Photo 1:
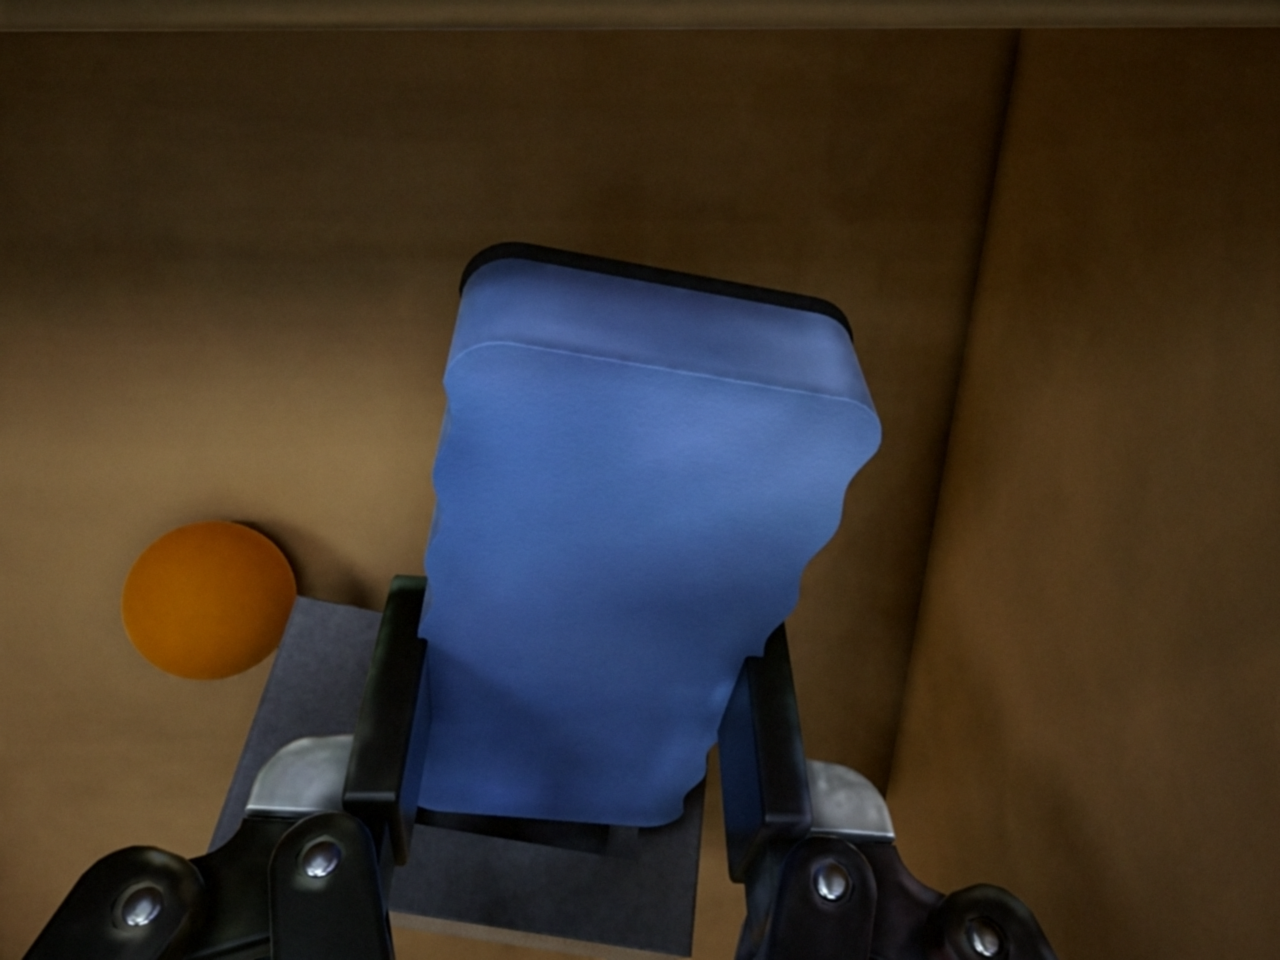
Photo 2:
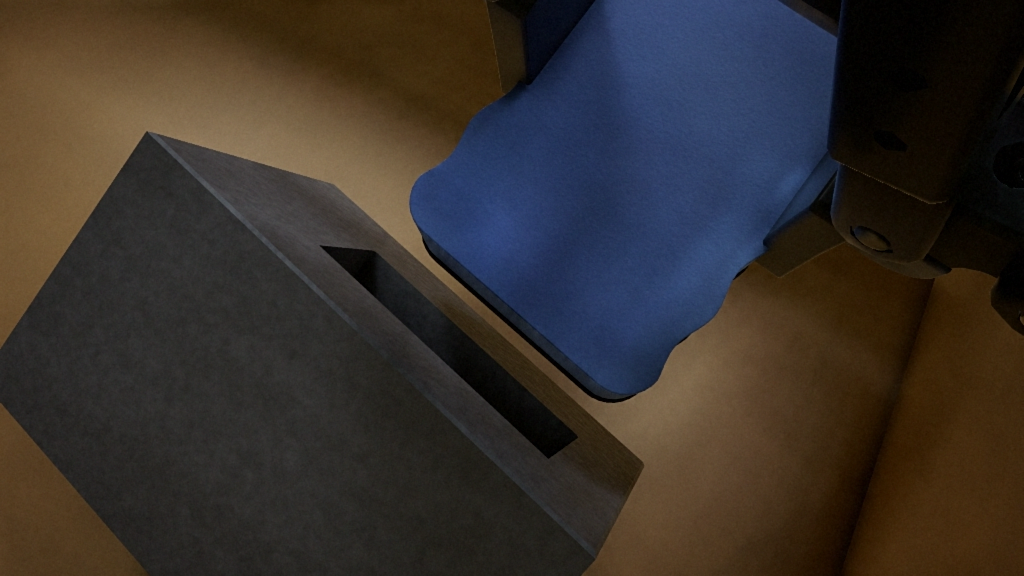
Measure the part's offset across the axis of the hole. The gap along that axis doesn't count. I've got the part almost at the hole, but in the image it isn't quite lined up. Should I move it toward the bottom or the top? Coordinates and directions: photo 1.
bottom
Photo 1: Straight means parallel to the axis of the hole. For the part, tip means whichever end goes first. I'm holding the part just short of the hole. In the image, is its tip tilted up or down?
Down
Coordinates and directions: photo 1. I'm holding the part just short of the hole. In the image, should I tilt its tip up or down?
Up
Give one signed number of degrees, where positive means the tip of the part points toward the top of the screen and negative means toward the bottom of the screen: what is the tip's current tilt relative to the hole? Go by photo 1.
-17
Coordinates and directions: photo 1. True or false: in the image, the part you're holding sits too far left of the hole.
False
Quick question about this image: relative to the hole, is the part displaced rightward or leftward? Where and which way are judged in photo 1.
It's displaced rightward.
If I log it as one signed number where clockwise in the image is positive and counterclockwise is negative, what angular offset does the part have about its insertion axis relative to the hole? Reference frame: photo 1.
-5°
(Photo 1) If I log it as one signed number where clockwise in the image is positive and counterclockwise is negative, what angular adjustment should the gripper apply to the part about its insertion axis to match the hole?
5°
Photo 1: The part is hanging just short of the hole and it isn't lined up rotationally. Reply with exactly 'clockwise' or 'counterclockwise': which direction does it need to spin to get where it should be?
clockwise
